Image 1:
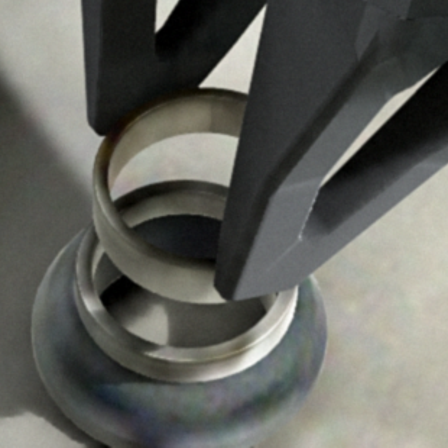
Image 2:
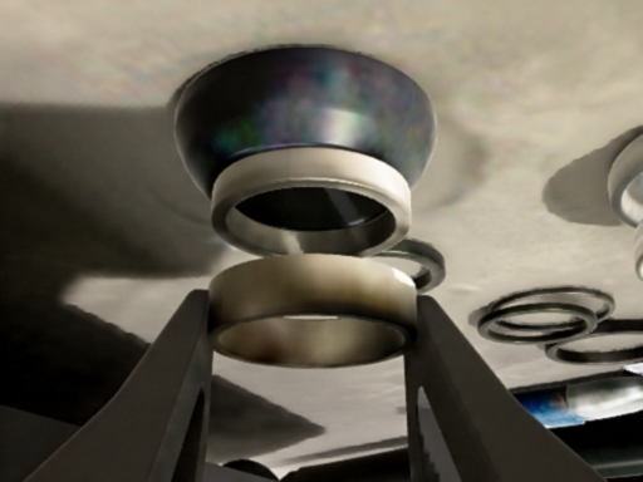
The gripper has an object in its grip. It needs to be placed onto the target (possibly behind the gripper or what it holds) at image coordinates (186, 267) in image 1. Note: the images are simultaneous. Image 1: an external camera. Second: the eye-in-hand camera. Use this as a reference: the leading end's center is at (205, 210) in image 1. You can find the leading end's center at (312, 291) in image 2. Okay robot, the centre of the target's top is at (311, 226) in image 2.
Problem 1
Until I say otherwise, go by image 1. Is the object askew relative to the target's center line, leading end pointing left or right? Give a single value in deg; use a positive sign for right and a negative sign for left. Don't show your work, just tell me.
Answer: 0.3
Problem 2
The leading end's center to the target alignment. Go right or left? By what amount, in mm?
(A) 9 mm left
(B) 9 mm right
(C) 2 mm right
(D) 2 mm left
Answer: D
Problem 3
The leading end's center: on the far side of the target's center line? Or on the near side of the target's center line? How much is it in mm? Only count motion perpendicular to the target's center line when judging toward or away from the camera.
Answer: far side, 1 mm
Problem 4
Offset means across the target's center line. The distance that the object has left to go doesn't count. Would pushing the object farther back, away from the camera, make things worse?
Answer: Yes
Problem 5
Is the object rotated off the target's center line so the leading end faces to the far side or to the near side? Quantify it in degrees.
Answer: far side, 0.8°
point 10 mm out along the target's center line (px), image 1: (188, 229)
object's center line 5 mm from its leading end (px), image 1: (206, 191)
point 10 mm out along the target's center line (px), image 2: (310, 279)
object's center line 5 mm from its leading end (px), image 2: (311, 320)
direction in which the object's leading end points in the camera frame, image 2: [0.00, -0.92, 0.39]
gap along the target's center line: 13 mm
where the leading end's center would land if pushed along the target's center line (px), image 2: (313, 220)
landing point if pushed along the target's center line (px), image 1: (202, 261)
